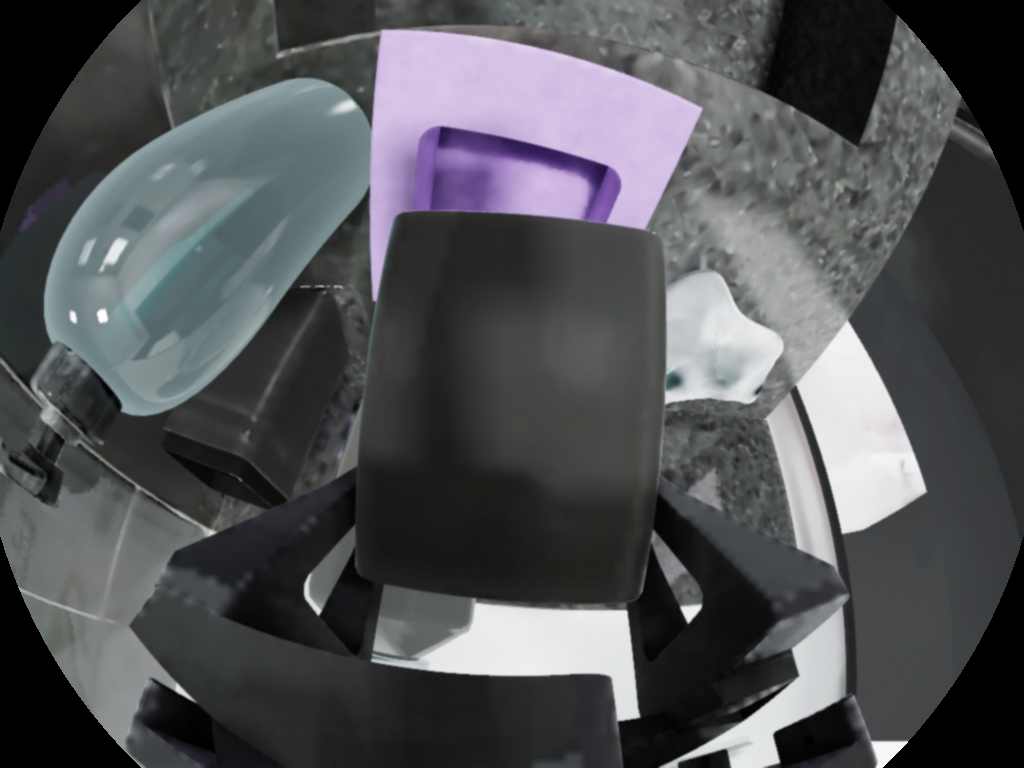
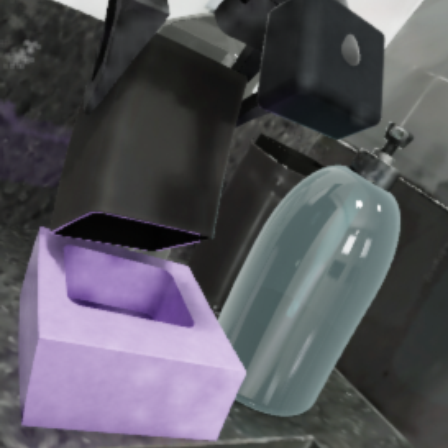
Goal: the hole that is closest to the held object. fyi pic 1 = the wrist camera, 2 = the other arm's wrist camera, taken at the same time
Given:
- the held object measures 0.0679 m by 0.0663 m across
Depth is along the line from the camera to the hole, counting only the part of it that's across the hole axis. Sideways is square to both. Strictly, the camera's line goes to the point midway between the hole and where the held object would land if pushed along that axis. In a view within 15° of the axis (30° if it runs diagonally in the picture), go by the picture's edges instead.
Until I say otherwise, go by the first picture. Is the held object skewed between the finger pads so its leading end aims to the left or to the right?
Right

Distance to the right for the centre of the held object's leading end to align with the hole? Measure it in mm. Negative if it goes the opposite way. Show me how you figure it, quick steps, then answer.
Leading end at [525, 269], hole at [503, 227]
Gap along the axis ≈ 25.2 mm
Pushed straight in, it lands at [529, 231]
Its miss has a component of 25.8 px to the right
Scale that way ≈ 2.77 px/mm
Offset = 25.8 / 2.77 = 9.3 mm
Final answer: -9.3

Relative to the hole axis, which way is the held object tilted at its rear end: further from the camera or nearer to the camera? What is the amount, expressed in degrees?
Further, 32°

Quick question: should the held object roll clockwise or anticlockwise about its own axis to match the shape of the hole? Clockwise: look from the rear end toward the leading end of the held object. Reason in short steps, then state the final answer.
Across its leading end, its midline runs from [417, 264] to [631, 282]
Matched to the hole, that would run from [414, 256] to [625, 288]
So it's rolled about 10° anticlockwise
Final answer: Clockwise

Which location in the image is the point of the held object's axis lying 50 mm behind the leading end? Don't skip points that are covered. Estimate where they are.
[511, 434]

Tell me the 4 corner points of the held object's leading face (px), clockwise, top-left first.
[385, 209], [672, 233], [606, 311], [437, 297]

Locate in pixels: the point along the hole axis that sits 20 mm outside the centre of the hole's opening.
[497, 256]

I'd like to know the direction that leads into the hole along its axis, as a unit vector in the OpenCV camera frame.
[0.09, -0.79, 0.61]

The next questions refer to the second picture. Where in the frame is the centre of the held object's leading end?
[127, 234]

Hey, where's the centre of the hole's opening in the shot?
[125, 284]

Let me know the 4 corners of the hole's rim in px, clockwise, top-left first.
[63, 242], [170, 270], [197, 329], [67, 303]

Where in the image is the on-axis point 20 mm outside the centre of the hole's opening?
[139, 248]

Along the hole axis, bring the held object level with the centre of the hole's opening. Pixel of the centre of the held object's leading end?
[109, 281]
